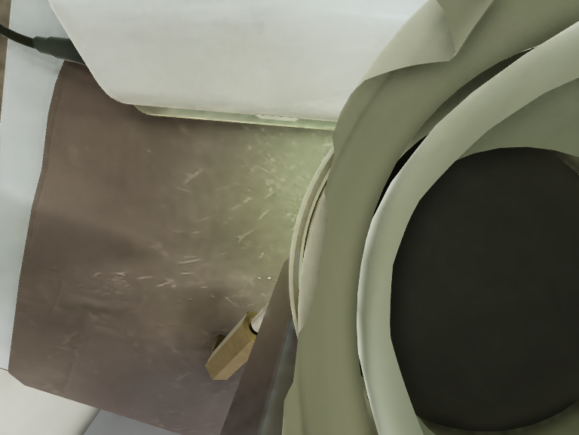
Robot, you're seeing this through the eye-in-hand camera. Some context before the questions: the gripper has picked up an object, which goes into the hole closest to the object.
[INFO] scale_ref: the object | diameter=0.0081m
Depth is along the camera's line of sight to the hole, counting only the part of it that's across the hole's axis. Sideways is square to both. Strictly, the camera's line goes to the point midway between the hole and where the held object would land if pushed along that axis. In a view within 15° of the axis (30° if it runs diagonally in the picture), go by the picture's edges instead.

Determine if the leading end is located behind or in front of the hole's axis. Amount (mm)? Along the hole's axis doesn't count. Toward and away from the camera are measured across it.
4.6 mm in front
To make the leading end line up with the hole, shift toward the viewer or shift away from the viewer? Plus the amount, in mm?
4.6 mm away
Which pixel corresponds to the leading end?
(258, 325)
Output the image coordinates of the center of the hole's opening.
(257, 326)
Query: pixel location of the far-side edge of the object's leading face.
(262, 320)
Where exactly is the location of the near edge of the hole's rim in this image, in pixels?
(251, 332)
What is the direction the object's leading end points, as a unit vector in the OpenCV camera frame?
[-0.53, 0.69, 0.50]
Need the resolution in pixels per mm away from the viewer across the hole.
1.7
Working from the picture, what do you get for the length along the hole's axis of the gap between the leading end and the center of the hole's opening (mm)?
6.4
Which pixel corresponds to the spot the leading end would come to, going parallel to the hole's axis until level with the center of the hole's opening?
(252, 331)
